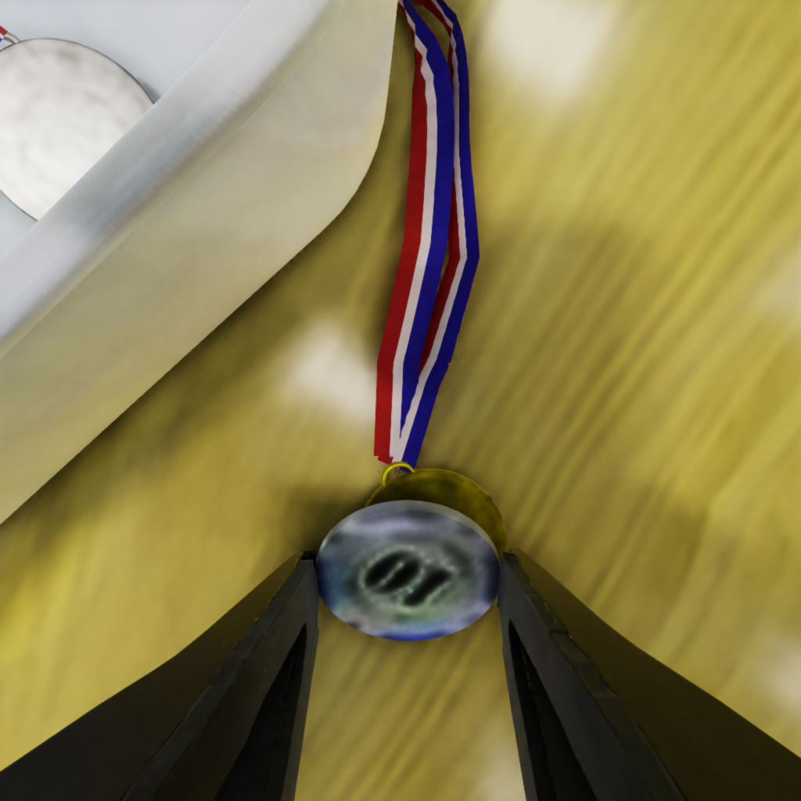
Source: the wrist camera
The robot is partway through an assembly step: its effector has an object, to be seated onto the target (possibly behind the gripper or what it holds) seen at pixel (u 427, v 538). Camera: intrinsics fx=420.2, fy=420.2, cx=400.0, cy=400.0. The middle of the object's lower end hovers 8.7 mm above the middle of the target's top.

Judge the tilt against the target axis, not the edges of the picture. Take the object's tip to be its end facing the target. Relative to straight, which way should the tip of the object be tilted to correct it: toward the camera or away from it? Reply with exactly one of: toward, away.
away
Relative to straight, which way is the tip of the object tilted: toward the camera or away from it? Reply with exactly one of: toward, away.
toward
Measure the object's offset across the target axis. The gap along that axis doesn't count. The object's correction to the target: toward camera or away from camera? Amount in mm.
Toward camera, 3.4 mm.
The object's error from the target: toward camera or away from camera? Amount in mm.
Away from camera, 3.4 mm.
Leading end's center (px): (407, 570)
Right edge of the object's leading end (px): (498, 570)
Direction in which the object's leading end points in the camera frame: [0.02, -0.45, 0.89]
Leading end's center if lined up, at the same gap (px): (428, 556)
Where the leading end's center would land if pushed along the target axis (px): (408, 552)
